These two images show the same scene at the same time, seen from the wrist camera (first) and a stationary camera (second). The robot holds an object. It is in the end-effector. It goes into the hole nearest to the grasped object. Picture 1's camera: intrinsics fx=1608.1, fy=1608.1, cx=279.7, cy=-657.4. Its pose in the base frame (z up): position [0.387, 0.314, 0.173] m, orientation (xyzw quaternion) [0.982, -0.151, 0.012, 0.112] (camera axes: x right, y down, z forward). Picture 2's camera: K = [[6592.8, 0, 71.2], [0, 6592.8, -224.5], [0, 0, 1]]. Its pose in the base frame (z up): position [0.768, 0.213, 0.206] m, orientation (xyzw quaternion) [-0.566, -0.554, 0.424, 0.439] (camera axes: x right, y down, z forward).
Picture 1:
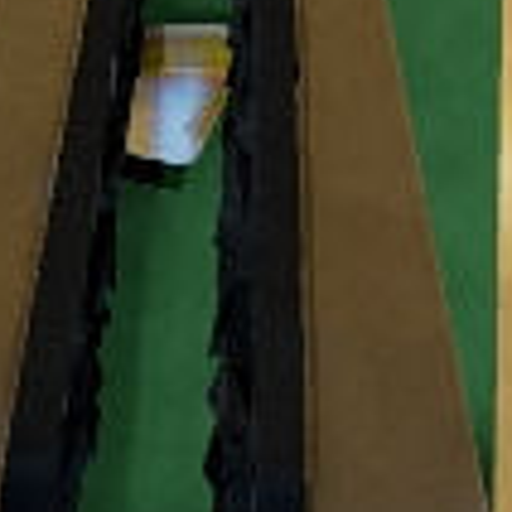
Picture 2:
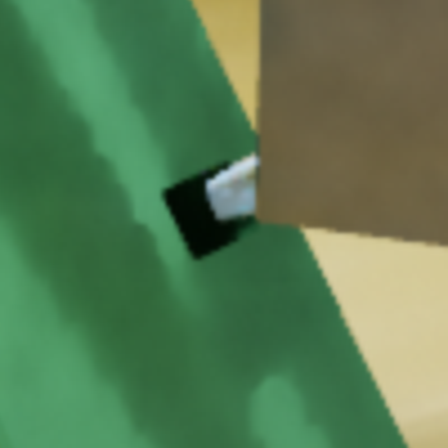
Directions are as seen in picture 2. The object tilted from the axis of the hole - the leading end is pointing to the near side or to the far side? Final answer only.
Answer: Near side

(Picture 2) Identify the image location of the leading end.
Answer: (219, 195)

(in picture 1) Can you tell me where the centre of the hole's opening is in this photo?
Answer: (135, 143)

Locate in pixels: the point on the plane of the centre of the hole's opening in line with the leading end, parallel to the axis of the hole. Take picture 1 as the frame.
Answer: (153, 157)

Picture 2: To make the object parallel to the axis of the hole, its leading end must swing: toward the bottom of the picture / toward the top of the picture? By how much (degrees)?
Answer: Down, 6.0 degrees

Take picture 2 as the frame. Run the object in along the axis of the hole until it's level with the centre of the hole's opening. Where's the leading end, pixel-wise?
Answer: (194, 207)

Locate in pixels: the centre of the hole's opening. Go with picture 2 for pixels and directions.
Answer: (211, 209)

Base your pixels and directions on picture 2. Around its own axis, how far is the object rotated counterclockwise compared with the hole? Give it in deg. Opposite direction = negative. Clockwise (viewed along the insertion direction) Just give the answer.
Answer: 2.9

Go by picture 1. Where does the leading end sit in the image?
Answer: (160, 146)

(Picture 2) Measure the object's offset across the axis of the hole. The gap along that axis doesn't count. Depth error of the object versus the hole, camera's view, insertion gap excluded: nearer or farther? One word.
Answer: nearer

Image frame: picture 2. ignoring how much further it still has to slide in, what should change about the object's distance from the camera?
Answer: make it farther

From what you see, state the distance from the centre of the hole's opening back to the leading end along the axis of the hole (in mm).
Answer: 2.3 mm

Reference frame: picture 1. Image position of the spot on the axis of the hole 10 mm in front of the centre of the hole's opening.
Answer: (167, 96)

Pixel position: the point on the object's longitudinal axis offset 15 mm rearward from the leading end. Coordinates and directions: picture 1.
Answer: (192, 44)

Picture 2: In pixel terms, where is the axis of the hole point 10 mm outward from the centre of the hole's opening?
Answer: (322, 156)

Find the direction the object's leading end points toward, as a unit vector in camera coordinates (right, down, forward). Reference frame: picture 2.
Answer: [-0.81, 0.31, 0.49]

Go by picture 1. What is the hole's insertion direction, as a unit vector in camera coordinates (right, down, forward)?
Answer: [-0.29, 0.68, 0.68]

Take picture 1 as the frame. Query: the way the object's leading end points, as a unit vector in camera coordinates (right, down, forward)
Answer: [-0.19, 0.77, 0.61]

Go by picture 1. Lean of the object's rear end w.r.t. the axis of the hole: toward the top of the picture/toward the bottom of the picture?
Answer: Up
